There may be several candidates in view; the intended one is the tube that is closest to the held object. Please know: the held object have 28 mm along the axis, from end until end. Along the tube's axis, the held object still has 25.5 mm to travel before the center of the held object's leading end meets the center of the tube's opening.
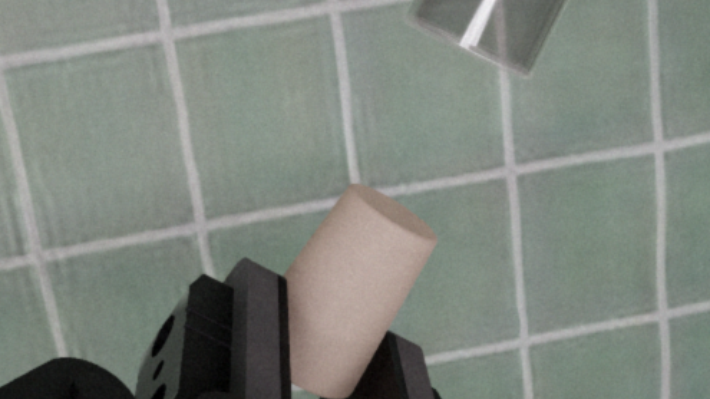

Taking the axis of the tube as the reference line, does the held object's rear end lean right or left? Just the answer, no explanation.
left

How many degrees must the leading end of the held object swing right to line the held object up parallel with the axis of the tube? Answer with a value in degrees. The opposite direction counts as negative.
-7.0

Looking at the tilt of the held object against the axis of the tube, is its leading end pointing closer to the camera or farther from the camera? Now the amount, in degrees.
0.3 deg closer

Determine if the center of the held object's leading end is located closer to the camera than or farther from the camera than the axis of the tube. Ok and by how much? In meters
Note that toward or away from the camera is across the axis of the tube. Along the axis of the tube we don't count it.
Unclear from this view: somewhere between 0.009 m closer and 0.012 m farther. I'd look again from closer, or from another side.
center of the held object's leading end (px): (394, 210)
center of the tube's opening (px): (465, 50)
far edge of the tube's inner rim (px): (466, 48)
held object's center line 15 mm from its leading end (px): (341, 293)
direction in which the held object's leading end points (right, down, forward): [0.52, -0.83, -0.21]
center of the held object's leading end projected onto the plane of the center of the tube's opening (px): (471, 51)
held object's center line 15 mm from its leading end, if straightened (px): (352, 299)
